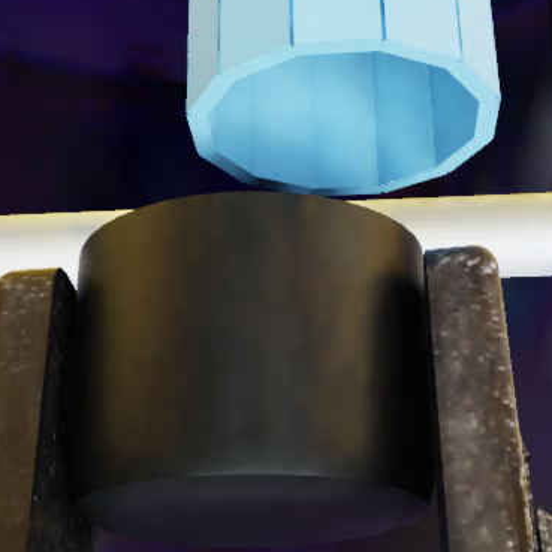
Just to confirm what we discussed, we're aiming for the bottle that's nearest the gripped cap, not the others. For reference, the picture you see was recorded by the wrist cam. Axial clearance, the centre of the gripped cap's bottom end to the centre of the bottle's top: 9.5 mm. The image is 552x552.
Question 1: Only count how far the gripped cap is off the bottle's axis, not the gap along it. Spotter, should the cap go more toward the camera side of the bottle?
Yes
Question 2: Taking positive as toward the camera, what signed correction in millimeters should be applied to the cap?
+13.2 mm
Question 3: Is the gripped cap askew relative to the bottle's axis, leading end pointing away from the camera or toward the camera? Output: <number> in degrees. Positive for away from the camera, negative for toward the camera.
-1
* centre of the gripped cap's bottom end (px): (251, 265)
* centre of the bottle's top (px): (343, 128)
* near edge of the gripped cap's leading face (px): (242, 189)
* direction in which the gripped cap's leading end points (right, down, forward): [-0.01, -0.92, 0.40]
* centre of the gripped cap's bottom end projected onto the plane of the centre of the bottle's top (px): (250, 188)
